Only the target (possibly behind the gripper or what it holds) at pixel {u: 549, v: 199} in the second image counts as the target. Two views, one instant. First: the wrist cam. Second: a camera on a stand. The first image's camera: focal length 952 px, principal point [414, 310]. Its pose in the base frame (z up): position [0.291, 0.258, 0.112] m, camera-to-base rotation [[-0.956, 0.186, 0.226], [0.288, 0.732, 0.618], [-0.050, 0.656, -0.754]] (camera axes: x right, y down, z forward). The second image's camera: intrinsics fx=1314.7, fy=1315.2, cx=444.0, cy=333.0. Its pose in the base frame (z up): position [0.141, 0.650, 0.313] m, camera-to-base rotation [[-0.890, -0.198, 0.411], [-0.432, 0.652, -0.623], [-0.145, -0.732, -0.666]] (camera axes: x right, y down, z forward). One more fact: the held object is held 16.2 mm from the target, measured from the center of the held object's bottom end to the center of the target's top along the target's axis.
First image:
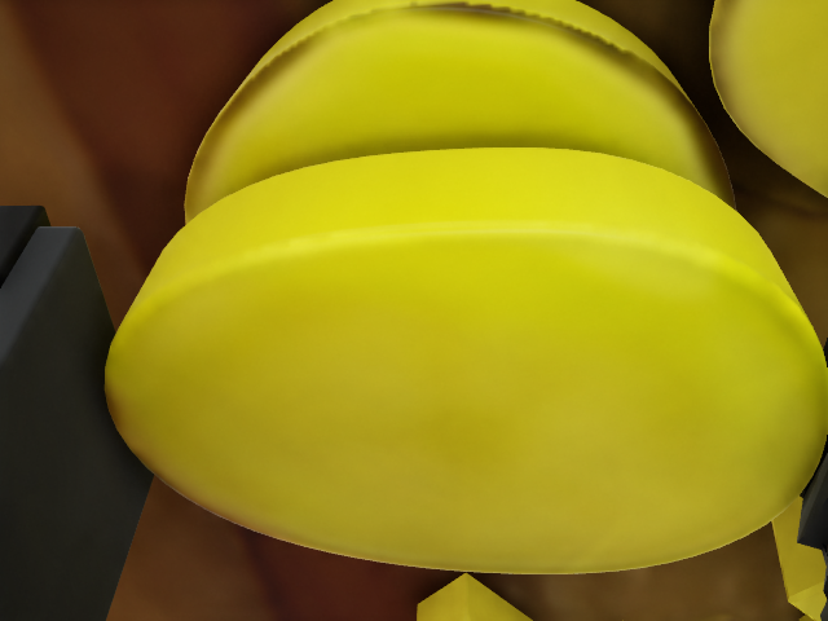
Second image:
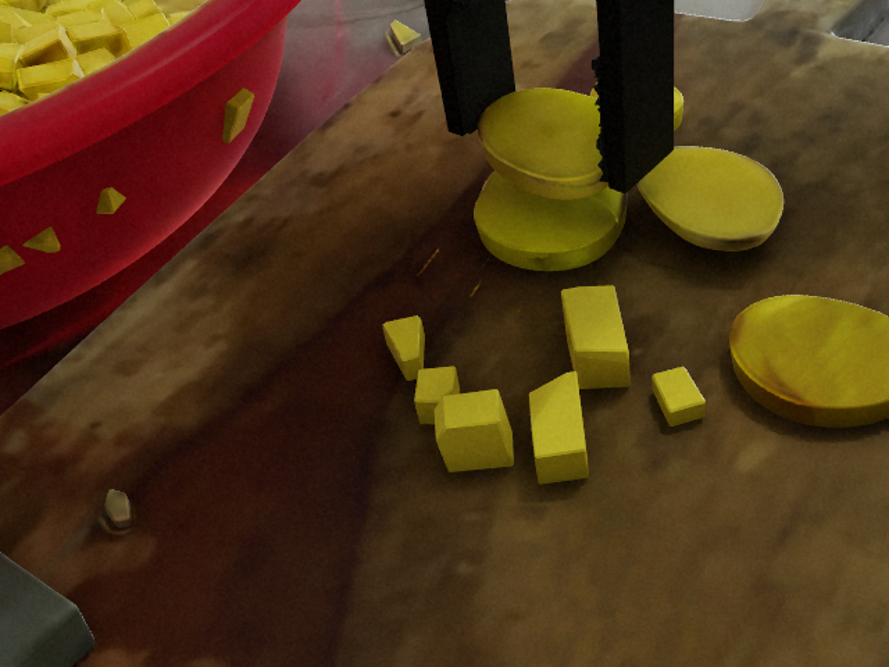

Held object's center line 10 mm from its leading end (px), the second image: [550, 130]
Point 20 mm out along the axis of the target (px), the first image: [464, 413]
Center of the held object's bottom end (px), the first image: [467, 339]
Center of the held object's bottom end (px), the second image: [554, 153]
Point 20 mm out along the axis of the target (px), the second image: [543, 152]
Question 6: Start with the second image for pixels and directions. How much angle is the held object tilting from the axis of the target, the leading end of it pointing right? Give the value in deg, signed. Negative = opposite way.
2
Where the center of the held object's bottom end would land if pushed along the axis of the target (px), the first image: [468, 229]
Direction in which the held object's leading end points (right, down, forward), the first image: [0.04, -0.71, 0.70]
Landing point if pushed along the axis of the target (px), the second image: [558, 191]
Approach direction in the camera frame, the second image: [0.14, 0.73, 0.67]
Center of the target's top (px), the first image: [466, 270]
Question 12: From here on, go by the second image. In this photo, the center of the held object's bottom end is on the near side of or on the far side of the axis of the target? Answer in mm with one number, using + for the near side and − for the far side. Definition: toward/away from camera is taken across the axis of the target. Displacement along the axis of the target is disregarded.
-3.9
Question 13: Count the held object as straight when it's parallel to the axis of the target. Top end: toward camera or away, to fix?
away
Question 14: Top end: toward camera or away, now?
toward
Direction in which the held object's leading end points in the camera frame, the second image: [0.19, 0.68, 0.71]
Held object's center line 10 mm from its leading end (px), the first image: [467, 431]
